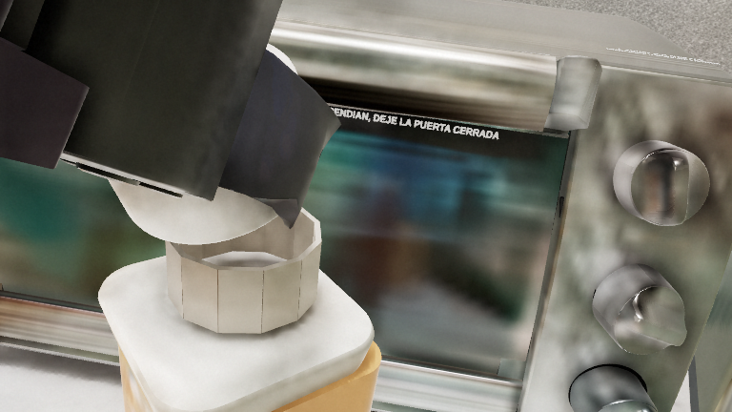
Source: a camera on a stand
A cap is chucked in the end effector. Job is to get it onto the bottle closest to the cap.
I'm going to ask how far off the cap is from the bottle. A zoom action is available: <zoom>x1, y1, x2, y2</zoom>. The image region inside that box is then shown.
<zoom>50, 0, 410, 360</zoom>
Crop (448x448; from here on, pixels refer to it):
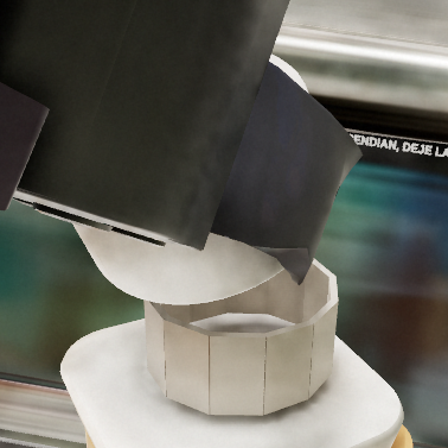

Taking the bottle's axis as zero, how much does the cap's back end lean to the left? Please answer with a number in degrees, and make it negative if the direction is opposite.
+16.6

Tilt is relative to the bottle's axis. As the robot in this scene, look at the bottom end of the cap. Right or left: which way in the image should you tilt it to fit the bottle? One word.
left

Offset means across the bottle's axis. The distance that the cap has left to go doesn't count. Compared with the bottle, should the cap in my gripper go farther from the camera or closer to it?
It should go farther from the camera.

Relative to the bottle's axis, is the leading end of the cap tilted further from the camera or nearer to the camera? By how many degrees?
Further, 20.0 degrees

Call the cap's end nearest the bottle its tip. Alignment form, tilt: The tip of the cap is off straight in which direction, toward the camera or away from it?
The tip is off straight by 20.0° away from the camera.

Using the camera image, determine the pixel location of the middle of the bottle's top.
(244, 285)

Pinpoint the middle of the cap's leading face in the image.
(214, 211)

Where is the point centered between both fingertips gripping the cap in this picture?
(223, 181)

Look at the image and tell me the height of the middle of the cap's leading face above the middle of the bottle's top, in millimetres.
17.1 mm

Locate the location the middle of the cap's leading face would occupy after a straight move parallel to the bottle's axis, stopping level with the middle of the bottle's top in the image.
(215, 295)
